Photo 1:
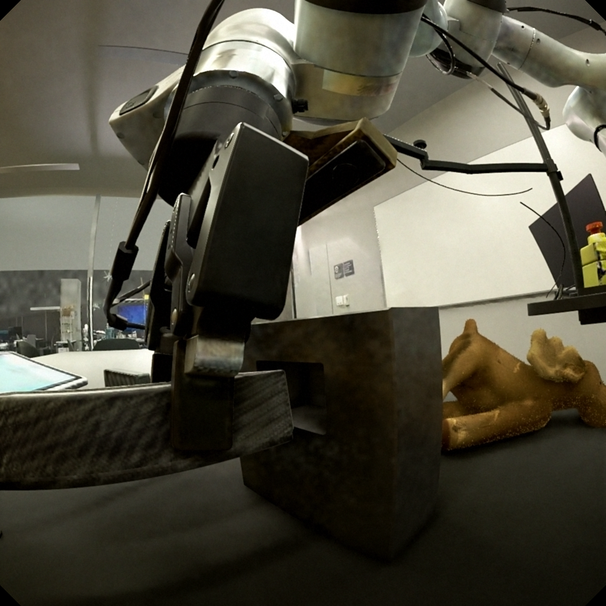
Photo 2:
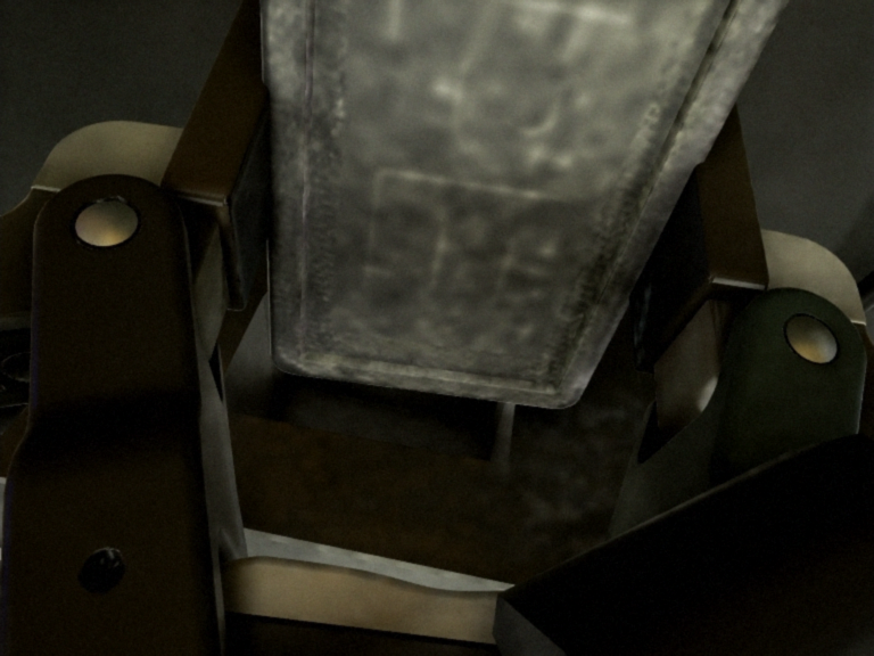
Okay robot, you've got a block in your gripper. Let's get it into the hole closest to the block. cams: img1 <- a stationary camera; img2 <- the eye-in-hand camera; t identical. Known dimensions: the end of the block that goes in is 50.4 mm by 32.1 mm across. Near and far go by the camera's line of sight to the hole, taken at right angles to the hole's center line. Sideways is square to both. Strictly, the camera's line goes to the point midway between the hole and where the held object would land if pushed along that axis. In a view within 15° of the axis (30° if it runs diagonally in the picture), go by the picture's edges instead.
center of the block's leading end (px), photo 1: (263, 401)
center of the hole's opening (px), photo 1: (287, 393)
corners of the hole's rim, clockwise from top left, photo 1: (255, 358), (323, 363), (328, 436), (260, 415)
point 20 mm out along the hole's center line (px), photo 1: (253, 402)
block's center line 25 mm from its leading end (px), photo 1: (217, 411)
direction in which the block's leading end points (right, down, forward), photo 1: [0.77, 0.00, 0.64]
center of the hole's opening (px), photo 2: (378, 363)
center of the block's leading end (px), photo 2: (430, 326)
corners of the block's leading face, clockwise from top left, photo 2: (311, 247), (557, 286), (568, 417), (275, 375)
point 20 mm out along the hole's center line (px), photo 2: (383, 285)
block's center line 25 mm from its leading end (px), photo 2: (455, 216)
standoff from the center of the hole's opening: 8.9 mm
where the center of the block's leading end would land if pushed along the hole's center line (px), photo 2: (426, 358)
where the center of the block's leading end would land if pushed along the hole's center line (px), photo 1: (277, 398)

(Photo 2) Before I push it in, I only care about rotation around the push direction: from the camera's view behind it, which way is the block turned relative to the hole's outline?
Counterclockwise

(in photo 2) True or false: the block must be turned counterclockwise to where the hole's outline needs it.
False

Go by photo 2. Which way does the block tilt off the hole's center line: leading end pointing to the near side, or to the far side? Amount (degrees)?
0°

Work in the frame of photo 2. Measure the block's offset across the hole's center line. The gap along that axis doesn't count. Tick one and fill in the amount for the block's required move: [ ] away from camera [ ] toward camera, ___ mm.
Toward camera, 2.3 mm

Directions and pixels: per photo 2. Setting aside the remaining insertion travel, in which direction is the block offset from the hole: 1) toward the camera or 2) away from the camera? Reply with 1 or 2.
2

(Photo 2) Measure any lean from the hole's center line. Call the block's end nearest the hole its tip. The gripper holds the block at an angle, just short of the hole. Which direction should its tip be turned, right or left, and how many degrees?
Right, 3 degrees

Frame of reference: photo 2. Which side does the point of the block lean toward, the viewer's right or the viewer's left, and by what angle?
The viewer's left, 3°
